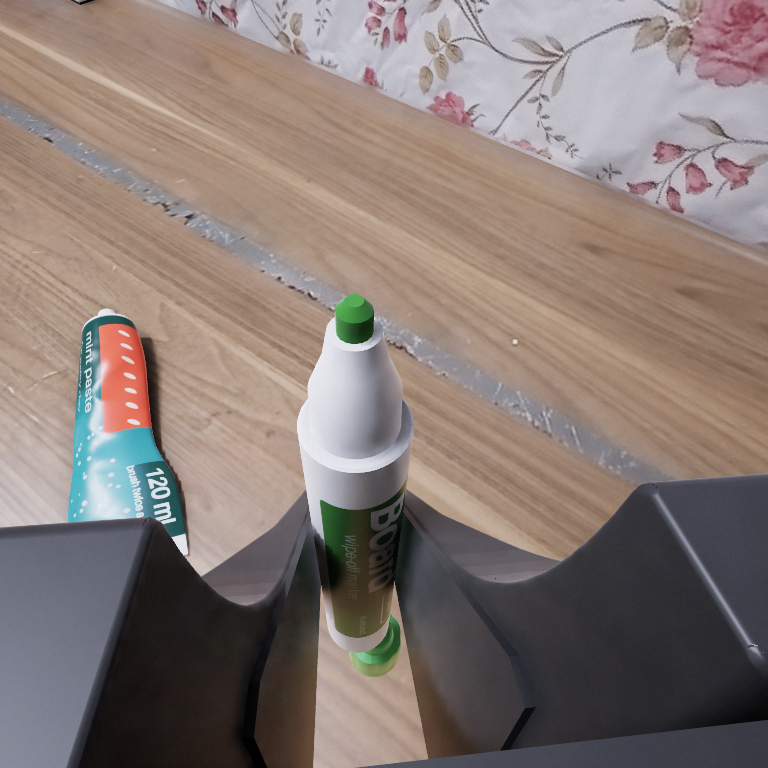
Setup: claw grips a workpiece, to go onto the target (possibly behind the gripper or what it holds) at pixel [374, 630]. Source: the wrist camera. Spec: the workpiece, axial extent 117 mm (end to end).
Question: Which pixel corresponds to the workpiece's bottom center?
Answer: (358, 620)

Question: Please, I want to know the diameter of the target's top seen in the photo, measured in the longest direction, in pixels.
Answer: 38 px

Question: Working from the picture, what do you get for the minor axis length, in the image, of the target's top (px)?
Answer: 35 px

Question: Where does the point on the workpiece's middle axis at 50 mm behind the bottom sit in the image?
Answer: (357, 543)

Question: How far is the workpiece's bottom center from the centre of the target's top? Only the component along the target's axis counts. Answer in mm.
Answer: Hard to tell when looking along the axis: about 1 to 21 mm. A look from the side would settle it.

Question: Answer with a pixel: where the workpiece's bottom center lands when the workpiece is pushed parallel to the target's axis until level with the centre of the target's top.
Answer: (359, 631)

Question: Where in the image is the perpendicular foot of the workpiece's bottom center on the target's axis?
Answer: (375, 619)

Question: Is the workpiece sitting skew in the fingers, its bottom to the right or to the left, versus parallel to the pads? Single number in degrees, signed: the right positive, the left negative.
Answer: 0

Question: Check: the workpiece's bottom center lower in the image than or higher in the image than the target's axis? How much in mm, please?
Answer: lower, 0.3 mm

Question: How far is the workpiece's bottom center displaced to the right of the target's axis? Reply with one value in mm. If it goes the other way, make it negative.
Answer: -4.7

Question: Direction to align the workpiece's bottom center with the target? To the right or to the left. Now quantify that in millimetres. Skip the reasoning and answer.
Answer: right, 4.7 mm

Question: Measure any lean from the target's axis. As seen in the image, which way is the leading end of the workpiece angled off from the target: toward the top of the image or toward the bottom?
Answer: bottom

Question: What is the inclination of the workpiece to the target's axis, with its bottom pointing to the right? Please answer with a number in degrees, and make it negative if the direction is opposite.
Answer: -1

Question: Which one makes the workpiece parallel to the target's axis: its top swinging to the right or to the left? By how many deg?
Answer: left, 1 degree

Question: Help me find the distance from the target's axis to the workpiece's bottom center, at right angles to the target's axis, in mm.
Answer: 4.7 mm
